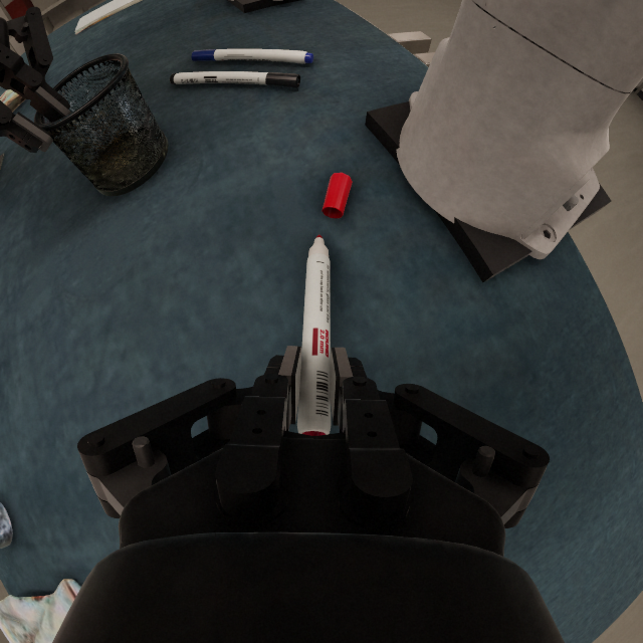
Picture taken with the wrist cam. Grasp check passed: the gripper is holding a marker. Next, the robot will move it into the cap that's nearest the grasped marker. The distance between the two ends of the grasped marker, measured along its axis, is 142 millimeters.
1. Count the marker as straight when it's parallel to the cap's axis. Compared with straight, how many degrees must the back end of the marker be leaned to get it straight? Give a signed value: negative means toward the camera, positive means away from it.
+23°
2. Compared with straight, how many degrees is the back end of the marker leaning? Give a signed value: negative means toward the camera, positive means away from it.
-23°
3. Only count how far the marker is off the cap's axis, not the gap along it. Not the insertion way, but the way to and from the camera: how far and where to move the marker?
2.9 mm closer to the camera
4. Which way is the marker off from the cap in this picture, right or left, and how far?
Left, 4.8 mm
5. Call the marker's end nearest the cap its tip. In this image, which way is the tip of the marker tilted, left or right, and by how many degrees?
Left, 9 degrees
